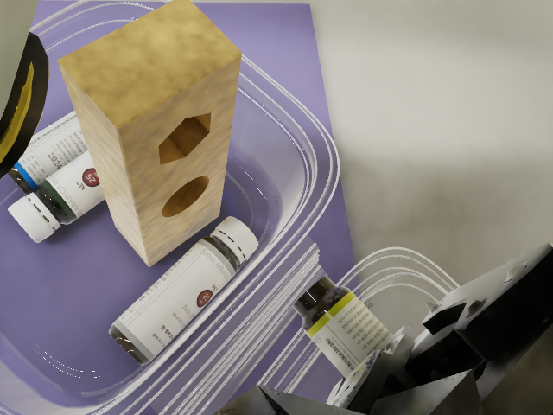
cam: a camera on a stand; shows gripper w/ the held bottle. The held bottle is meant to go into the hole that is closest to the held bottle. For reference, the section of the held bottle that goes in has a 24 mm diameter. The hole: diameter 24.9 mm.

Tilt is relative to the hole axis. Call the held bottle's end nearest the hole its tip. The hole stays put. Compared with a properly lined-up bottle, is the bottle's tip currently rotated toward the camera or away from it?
The tip is rotated 2° away from the camera.

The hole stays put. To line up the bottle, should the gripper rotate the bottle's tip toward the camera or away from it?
Rotate the tip 2° toward the camera.

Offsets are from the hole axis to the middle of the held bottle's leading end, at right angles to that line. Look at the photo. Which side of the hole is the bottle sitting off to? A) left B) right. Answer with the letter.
B

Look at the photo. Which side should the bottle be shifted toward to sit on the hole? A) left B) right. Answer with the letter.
A
